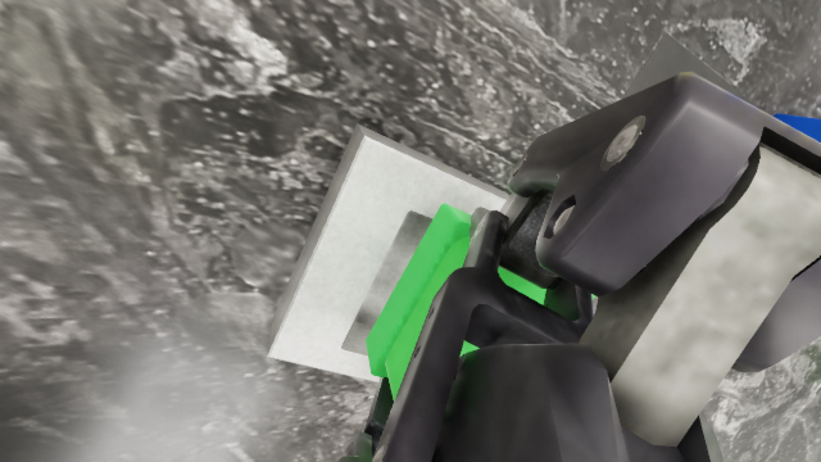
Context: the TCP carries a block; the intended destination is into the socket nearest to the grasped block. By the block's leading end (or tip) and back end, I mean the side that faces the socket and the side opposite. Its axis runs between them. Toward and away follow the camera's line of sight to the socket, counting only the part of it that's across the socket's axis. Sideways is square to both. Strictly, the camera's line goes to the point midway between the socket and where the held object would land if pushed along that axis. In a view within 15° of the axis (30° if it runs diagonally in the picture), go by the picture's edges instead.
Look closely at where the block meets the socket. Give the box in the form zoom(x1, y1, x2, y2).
zoom(290, 110, 640, 460)
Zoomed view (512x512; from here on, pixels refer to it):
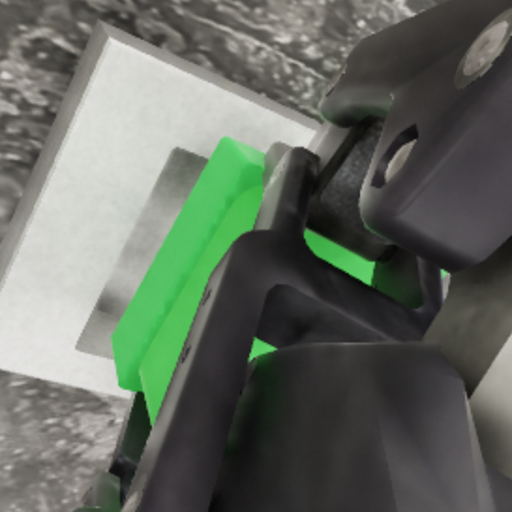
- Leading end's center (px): x=214, y=261
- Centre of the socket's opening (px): x=175, y=270
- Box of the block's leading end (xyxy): [108, 133, 324, 369]
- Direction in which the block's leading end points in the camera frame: [-0.21, -0.39, 0.90]
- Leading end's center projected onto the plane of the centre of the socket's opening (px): x=207, y=247
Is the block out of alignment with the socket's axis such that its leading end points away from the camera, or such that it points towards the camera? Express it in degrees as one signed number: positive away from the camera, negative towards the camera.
-1
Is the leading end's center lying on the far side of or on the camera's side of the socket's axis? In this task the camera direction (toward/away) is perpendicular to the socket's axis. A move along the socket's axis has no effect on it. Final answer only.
Camera's side
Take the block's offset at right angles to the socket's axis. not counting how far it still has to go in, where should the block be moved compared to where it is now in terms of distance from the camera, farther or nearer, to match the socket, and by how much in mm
farther, 2.3 mm
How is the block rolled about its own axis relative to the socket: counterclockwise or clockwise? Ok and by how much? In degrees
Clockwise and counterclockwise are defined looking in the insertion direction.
Clockwise, 2°
